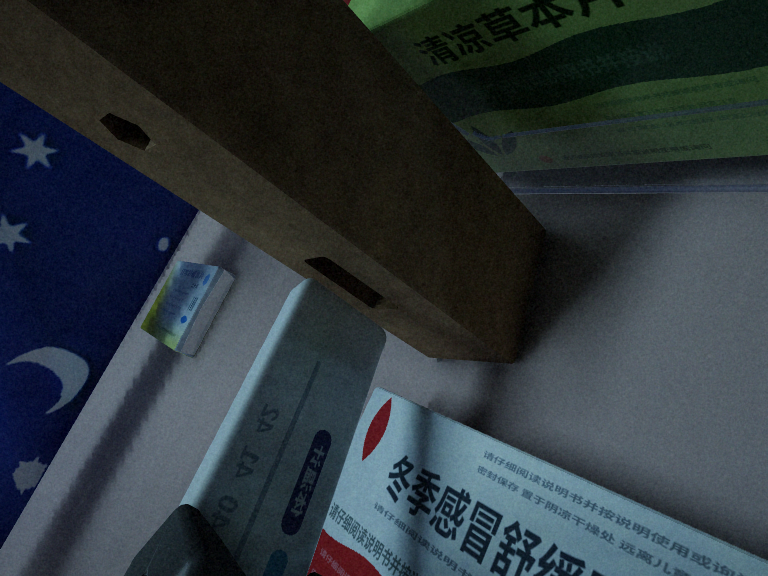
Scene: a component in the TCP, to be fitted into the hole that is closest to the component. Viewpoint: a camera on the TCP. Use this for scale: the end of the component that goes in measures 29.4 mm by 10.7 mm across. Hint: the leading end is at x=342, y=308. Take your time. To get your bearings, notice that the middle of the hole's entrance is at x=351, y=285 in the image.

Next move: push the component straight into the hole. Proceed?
No. Swing the component's tail end 2° right and 18° away from the camera, pivoting on its leading end. Roll it 12° clockwise, as seen from its tail end. Move the component 4 mm towards the camera. Then slide it straight in.
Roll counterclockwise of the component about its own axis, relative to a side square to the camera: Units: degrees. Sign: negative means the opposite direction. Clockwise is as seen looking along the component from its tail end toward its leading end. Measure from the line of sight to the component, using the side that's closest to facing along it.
-24
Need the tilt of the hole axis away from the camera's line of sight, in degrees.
71°
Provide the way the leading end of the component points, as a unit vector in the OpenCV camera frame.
[0.27, -0.73, 0.62]
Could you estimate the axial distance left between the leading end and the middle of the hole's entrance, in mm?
6 mm
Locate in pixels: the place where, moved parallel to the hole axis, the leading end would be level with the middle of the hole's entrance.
x=349, y=288
